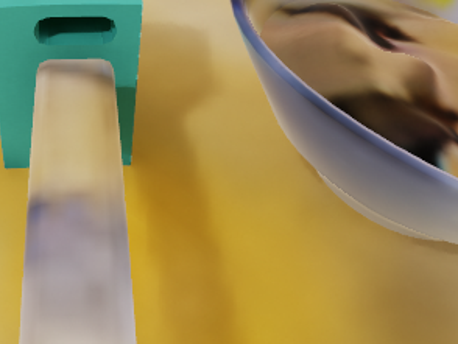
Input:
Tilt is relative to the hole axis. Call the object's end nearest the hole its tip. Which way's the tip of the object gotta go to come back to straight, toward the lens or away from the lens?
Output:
Toward
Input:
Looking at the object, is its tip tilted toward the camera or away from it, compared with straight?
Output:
away
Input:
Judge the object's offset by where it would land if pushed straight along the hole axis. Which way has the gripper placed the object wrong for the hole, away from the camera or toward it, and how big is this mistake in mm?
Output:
Away from the camera, 2.8 mm.
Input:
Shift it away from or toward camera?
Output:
Toward
